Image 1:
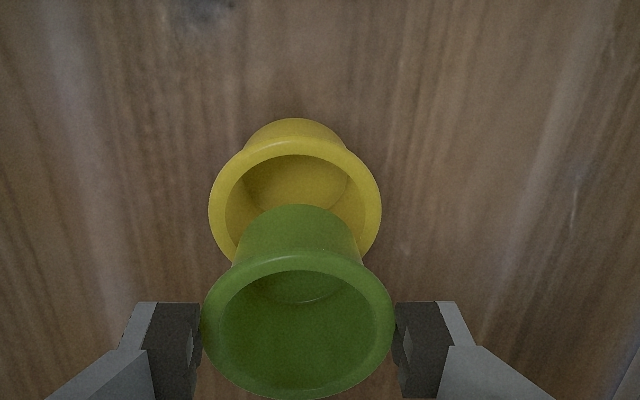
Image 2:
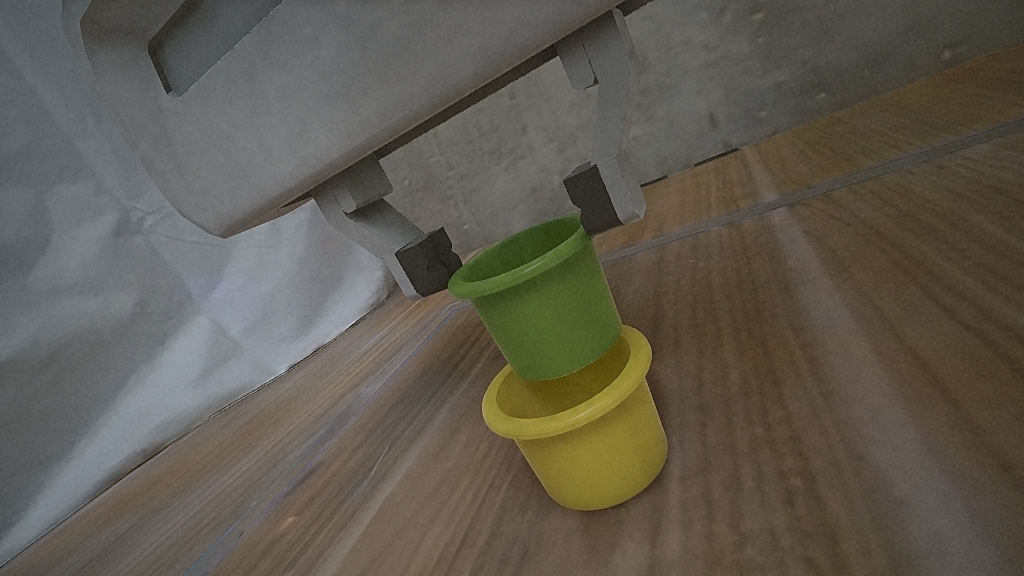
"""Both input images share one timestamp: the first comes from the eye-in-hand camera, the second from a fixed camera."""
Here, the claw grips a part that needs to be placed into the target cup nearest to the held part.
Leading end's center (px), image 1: x=297, y=255
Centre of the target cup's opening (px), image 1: x=295, y=219
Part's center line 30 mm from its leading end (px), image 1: x=298, y=318
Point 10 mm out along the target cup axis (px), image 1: x=296, y=237
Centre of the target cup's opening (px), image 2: x=560, y=369
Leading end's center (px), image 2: x=566, y=344
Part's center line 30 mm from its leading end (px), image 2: x=528, y=265
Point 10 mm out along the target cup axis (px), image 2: x=547, y=342
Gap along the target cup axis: 1 mm
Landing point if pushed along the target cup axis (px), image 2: x=567, y=347
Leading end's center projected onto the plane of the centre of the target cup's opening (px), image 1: x=297, y=253

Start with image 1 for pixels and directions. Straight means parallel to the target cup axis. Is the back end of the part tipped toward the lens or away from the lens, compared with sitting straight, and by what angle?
Toward the lens, 2°

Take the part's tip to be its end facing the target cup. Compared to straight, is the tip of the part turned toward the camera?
No

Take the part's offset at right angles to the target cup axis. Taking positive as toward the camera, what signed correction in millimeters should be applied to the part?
+13 mm

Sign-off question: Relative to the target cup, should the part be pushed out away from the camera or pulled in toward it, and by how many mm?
In toward the camera, 13 mm
